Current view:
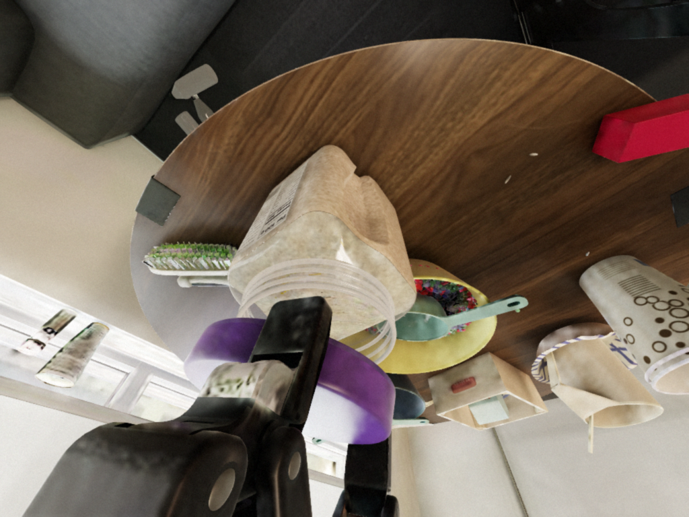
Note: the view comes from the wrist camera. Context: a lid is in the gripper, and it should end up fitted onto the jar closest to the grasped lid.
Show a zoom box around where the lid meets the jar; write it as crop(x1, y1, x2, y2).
crop(130, 127, 520, 517)
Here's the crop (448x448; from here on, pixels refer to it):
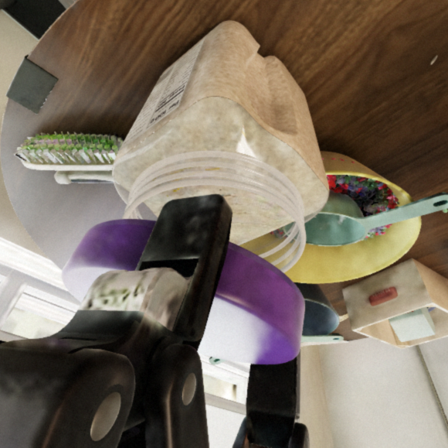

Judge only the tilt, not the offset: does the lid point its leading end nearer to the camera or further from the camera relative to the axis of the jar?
Nearer

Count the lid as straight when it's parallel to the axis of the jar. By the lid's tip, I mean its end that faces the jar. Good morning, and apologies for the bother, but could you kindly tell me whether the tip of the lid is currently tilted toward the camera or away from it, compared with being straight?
Toward

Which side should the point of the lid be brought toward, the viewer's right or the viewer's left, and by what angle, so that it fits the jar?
The viewer's left, 11°

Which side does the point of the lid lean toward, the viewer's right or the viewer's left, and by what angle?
The viewer's right, 11°
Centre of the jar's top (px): x=213, y=247
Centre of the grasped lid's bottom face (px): x=191, y=283
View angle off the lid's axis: 72 degrees
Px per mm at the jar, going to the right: 2.1
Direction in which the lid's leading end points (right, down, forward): [0.23, -0.68, 0.70]

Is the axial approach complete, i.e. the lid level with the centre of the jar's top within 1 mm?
No
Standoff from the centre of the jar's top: 17.6 mm
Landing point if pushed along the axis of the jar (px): x=197, y=246
